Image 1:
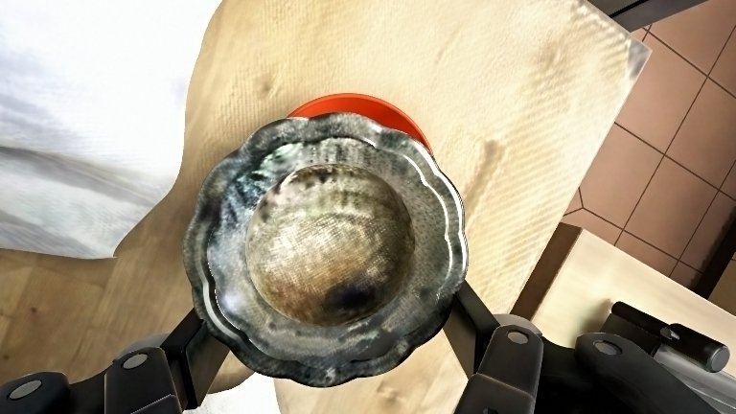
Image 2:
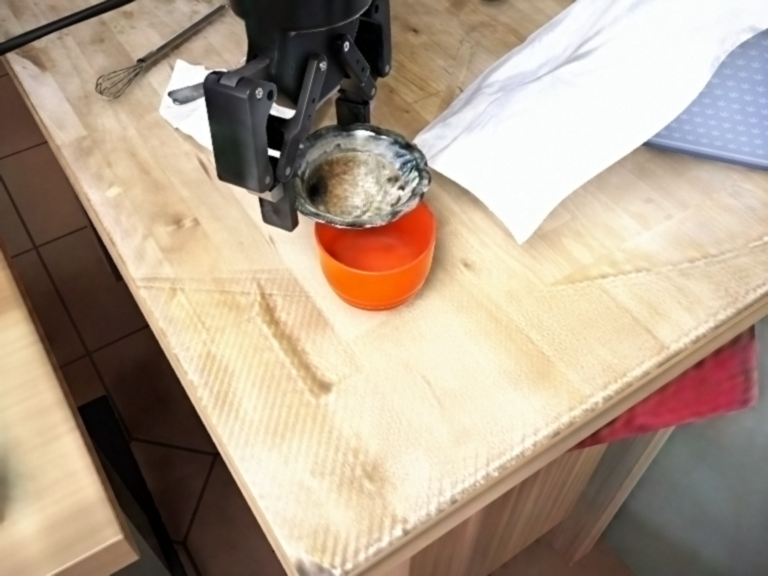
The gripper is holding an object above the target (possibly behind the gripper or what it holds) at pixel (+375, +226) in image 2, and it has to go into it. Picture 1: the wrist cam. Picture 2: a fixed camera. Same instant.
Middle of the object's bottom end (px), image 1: (332, 236)
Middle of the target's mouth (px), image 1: (352, 188)
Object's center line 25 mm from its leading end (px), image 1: (333, 253)
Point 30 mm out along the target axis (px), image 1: (362, 197)
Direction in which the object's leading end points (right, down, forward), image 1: [-0.14, -0.14, 0.98]
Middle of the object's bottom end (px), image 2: (355, 205)
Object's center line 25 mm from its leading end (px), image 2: (355, 175)
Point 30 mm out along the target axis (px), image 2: (375, 191)
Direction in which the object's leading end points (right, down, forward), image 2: [-0.03, 0.63, 0.78]
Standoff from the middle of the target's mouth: 0.7 mm
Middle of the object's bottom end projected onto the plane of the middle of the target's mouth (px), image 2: (355, 206)
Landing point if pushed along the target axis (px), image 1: (332, 235)
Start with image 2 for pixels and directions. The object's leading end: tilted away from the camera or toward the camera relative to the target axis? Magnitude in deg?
0°
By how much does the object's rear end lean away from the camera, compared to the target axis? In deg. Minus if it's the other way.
0
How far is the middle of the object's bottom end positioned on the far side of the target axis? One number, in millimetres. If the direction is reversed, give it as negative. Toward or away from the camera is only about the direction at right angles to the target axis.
+17.4
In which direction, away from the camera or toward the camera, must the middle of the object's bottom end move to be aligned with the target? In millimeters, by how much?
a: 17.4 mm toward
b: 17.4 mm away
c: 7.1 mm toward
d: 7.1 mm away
a
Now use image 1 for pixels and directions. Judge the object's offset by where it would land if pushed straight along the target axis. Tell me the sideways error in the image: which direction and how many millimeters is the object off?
Left, 8.4 mm
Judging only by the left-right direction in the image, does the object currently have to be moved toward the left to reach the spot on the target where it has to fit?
No
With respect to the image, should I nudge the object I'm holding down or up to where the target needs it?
up
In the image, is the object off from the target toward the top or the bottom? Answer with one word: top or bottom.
bottom
